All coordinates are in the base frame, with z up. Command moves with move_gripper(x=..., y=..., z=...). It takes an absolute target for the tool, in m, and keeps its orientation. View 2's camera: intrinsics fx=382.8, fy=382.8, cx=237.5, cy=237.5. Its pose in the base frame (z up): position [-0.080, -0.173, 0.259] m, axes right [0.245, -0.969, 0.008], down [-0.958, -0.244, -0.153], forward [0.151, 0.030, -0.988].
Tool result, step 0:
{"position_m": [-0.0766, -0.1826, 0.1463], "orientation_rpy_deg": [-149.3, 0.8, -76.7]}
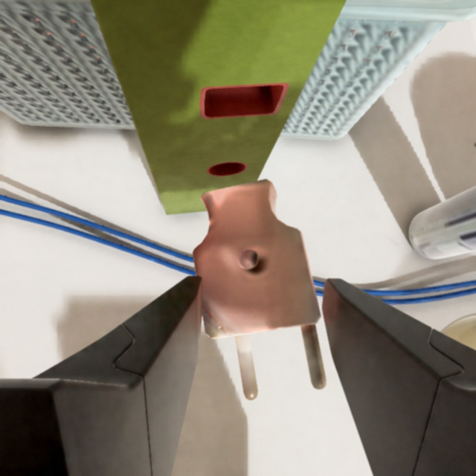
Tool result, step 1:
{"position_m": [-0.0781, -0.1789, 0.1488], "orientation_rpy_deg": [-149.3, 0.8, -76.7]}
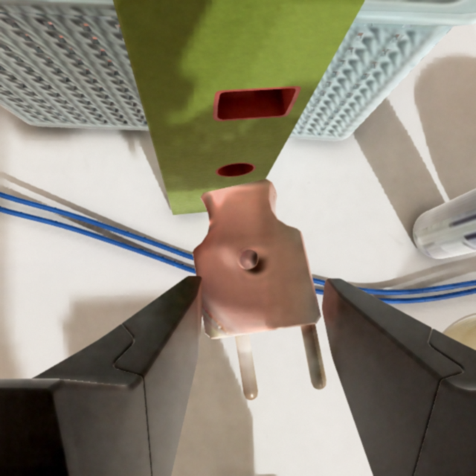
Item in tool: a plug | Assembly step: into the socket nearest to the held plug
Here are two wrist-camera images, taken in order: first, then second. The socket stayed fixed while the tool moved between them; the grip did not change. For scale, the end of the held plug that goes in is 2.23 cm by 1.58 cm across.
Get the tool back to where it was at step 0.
move_gripper(x=-0.0766, y=-0.1826, z=0.1463)
